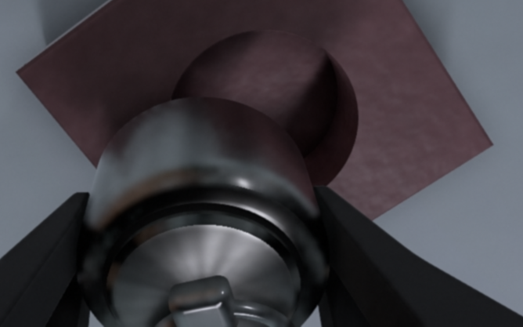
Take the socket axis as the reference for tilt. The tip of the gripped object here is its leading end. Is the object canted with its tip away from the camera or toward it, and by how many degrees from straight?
Tip toward the camera, 9°
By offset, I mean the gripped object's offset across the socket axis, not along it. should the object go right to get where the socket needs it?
yes
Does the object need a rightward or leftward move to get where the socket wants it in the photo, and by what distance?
Rightward, 15.7 mm
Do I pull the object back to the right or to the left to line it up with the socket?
right
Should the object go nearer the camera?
Yes
